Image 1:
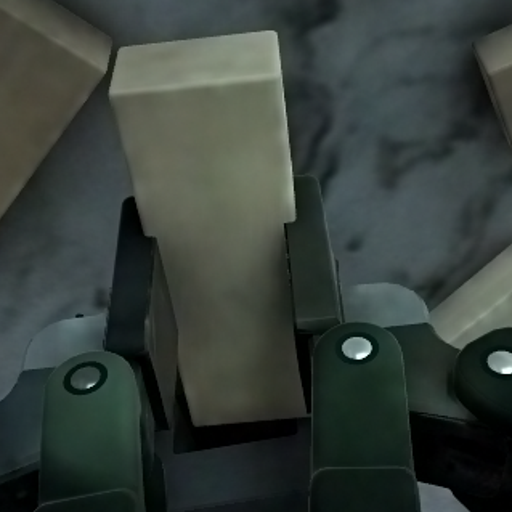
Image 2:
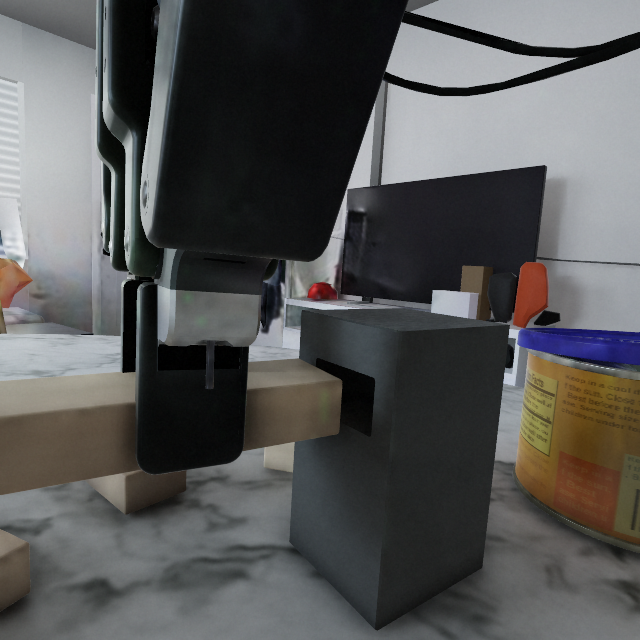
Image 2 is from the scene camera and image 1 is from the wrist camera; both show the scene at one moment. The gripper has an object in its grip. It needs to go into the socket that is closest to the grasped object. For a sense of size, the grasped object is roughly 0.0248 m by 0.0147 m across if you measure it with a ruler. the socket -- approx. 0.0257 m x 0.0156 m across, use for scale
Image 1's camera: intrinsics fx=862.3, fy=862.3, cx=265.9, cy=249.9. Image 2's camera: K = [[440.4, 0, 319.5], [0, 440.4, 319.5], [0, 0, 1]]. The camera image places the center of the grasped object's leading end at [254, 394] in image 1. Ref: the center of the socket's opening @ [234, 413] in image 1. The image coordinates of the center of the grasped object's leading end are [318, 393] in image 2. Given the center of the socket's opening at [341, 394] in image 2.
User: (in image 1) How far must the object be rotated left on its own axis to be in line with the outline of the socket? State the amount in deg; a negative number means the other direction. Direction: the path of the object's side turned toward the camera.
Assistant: -1

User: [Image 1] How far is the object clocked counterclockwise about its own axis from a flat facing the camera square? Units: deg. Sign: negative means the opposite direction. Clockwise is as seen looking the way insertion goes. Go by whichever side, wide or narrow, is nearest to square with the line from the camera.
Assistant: -7

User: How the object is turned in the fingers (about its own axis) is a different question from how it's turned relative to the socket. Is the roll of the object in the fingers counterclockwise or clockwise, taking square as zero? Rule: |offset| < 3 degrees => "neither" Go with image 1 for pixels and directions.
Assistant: neither

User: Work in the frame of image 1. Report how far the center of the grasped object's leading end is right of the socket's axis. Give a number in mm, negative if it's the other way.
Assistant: 5.2

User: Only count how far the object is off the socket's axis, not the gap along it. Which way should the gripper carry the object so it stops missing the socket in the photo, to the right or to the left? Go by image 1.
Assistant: It should carry it to the left.
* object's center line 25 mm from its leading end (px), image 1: [239, 306]
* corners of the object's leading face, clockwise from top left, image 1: [195, 373], [313, 362], [318, 417], [193, 429]
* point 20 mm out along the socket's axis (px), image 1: [210, 349]
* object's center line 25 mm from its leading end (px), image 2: [232, 403]
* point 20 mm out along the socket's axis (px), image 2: [278, 404]
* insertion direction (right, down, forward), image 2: [0.81, -0.03, 0.59]
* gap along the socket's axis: 4.1 mm
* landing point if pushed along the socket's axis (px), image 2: [330, 391]
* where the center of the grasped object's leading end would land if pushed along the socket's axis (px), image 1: [259, 407]

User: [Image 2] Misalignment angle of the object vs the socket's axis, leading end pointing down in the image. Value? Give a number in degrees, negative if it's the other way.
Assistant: 1

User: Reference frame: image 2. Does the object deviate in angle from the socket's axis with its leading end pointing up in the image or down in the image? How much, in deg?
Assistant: 1 degree down
